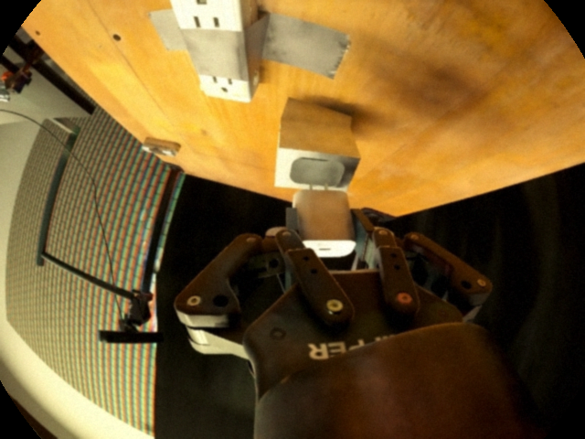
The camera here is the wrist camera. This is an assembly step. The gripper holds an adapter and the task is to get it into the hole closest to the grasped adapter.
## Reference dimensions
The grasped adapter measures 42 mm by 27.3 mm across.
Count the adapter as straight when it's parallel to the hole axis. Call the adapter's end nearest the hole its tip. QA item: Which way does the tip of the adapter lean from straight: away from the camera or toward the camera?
The tip leans 5° toward the camera.

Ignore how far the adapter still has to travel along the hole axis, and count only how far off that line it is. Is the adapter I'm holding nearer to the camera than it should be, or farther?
It's farther than it should be.

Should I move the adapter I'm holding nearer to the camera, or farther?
I should move it nearer.

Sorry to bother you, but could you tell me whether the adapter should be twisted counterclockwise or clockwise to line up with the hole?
Clockwise

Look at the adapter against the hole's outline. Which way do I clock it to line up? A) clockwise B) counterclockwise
A
